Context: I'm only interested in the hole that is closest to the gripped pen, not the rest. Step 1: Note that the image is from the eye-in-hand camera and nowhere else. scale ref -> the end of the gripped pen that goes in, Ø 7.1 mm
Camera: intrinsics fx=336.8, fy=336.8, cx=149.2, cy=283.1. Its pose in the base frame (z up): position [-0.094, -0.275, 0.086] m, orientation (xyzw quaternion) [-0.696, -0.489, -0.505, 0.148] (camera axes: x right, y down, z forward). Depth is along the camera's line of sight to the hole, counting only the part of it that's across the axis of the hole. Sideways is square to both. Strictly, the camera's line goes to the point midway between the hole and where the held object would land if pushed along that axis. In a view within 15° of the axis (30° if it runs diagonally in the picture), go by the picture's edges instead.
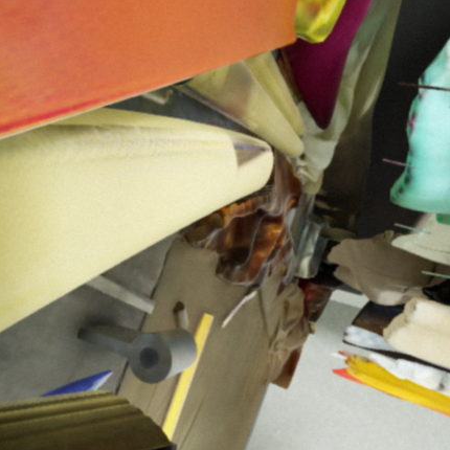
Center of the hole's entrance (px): x=149, y=358
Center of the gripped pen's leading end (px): x=110, y=371
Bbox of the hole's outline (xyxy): [139, 347, 159, 369]
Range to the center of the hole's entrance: 13.8 cm
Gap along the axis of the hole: 27 mm
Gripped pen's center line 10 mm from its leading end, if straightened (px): x=92, y=378
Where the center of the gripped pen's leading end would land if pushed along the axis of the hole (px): x=148, y=359
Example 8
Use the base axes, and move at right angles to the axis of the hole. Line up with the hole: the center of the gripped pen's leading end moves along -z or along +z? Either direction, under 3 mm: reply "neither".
neither
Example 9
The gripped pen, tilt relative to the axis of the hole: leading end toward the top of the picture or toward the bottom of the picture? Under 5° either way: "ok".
Up
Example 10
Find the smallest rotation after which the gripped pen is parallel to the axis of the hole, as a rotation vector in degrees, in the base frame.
[-1, 1, -12]
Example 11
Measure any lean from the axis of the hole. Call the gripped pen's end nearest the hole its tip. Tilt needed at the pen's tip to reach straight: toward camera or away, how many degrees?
Away, 8°
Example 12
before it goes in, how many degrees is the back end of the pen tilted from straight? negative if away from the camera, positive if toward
-8°
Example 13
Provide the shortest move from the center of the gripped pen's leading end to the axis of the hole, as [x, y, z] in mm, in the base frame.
[-0.3, 0.2, 0.0]
